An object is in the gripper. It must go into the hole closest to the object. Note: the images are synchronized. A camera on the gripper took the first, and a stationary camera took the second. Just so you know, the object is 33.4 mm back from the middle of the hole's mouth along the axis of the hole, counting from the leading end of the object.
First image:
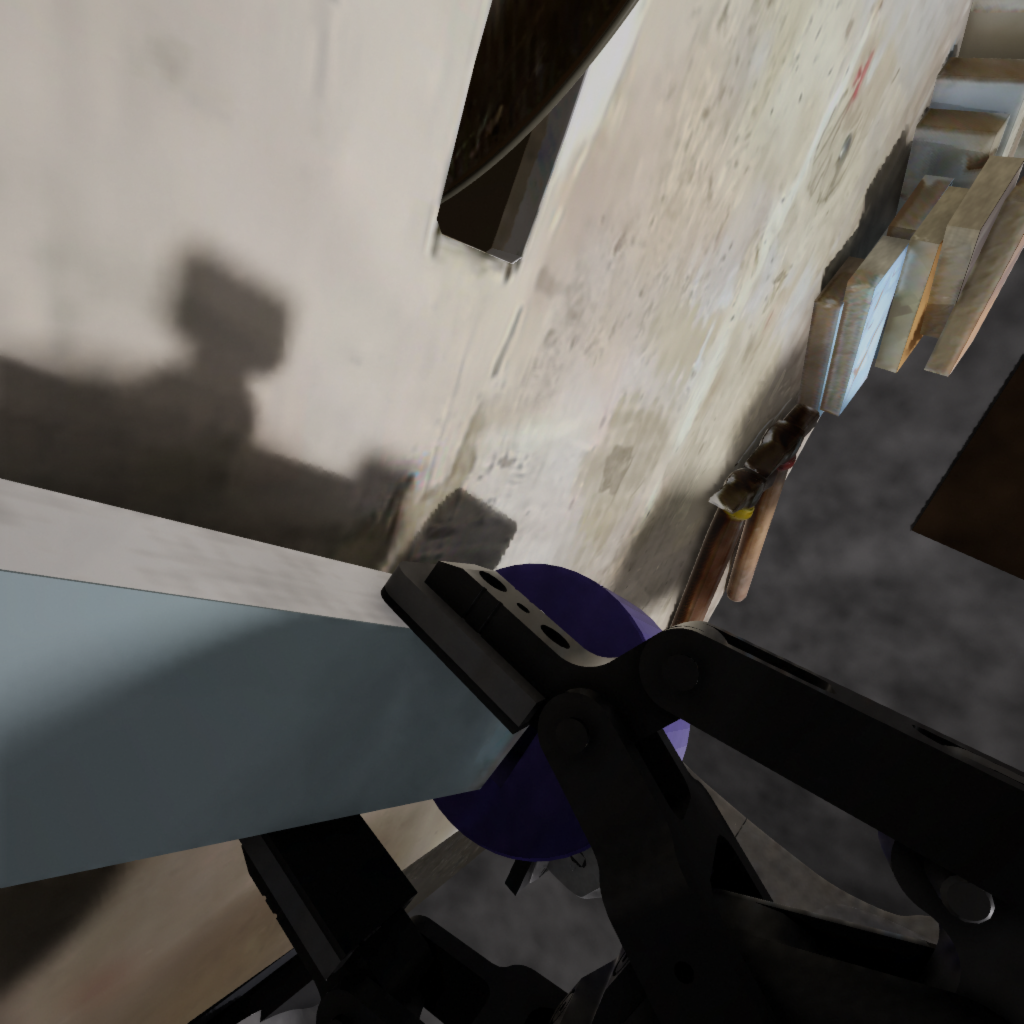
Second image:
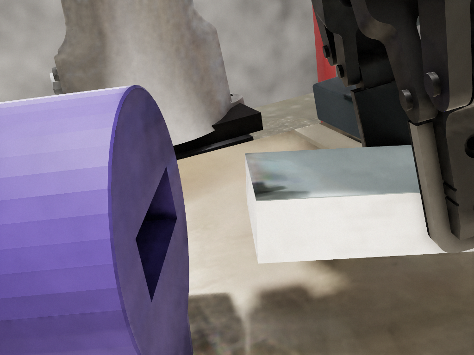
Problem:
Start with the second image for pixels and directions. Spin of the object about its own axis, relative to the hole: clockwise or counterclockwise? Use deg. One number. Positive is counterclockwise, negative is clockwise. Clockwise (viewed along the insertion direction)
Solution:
-6
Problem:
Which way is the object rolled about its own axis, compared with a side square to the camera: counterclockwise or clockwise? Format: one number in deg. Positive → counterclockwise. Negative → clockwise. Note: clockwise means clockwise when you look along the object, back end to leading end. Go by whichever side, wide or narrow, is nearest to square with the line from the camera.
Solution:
20
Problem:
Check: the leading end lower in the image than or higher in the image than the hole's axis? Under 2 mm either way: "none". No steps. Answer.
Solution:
higher
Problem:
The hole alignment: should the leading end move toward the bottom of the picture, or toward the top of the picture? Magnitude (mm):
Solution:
5 mm down
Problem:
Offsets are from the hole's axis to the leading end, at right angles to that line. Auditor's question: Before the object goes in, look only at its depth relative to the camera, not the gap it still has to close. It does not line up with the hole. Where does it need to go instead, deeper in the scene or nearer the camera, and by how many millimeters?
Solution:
Deeper in the scene, 12 mm
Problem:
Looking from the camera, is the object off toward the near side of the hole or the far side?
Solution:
Near side
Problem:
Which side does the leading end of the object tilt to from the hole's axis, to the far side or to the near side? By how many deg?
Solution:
7° to the near side
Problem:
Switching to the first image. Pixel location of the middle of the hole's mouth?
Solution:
[520, 700]
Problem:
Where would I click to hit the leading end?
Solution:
[511, 698]
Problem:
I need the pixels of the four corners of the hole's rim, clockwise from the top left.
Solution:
[539, 616], [588, 655], [500, 788], [456, 742]
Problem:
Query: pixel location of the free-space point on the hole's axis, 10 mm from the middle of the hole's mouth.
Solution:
[507, 699]
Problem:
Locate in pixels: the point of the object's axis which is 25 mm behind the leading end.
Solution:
[455, 698]
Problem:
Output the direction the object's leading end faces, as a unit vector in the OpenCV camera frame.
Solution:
[0.57, 0.27, 0.78]
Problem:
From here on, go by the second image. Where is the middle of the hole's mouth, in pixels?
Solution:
[159, 226]
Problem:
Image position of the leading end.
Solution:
[250, 201]
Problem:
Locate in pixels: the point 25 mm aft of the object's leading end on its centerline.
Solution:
[328, 197]
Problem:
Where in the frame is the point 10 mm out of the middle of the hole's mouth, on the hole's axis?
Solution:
[187, 223]
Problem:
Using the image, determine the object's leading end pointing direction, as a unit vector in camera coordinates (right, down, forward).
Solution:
[-1.00, 0.05, -0.03]
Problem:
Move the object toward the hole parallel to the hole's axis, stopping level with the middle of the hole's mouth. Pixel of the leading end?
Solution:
[149, 211]
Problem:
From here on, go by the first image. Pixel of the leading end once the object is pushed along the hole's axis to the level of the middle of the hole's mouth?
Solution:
[555, 699]
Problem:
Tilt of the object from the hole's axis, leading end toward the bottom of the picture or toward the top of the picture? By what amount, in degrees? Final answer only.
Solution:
0°
